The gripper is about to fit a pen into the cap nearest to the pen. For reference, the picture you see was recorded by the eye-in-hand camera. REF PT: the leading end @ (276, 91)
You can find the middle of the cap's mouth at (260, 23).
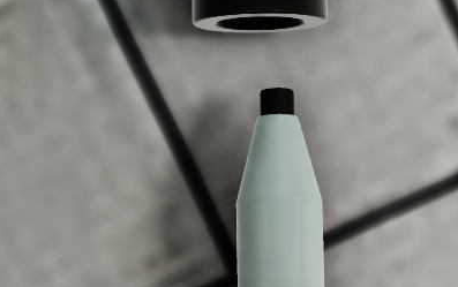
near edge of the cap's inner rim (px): (259, 16)
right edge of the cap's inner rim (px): (303, 22)
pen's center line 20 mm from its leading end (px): (280, 260)
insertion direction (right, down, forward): [-0.02, -1.00, 0.00]
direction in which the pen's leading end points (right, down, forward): [-0.02, -0.99, 0.11]
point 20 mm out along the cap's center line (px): (263, 193)
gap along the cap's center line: 8 mm
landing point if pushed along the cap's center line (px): (275, 23)
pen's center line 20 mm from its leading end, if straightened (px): (280, 261)
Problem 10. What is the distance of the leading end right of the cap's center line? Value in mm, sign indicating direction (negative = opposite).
2
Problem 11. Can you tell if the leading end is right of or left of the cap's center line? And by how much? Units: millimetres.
right, 2 mm
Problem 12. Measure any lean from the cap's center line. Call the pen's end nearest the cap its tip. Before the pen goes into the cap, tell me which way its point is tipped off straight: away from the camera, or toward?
Away
